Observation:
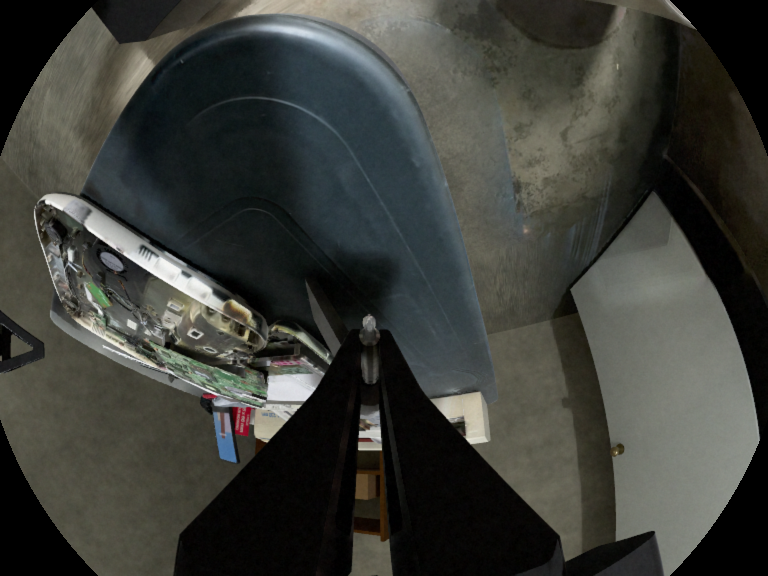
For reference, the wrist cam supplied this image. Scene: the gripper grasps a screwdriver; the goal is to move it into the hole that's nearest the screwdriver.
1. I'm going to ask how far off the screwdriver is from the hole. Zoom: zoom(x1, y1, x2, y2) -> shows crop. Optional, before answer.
zoom(320, 310, 420, 410)
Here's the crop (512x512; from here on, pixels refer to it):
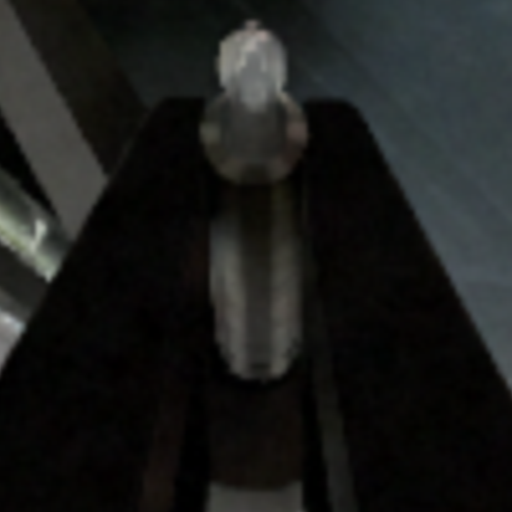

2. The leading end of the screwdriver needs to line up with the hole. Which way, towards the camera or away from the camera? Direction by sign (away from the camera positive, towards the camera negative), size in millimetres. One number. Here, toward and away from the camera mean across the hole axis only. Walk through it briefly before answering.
Leading end at (259, 343), hole at (252, 341)
Gap along the axis ≈ 0.4 mm
Pushed straight in, it lands at (258, 344)
Its miss has a component of 1.3 px towards the camera
Scale that way ≈ 9.67 px/mm
Offset = 1.3 / 9.67 = 0.1 mm
Answer: +0.1

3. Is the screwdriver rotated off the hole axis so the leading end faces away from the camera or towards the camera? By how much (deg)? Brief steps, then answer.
If it were straight, the screwdriver would be seen about 16° from end-on
It's seen about 11° from end-on
Its tail end leans 16 - 11 = 5° towards the camera, so its leading end points away from the camera
Answer: 5° away
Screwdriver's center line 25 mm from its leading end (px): (257, 282)
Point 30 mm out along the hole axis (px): (275, 239)
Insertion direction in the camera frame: [-0.11, 0.55, 0.82]
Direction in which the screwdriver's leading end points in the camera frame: [-0.04, 0.50, 0.87]
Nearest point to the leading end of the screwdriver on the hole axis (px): (252, 340)
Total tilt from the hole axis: 6°
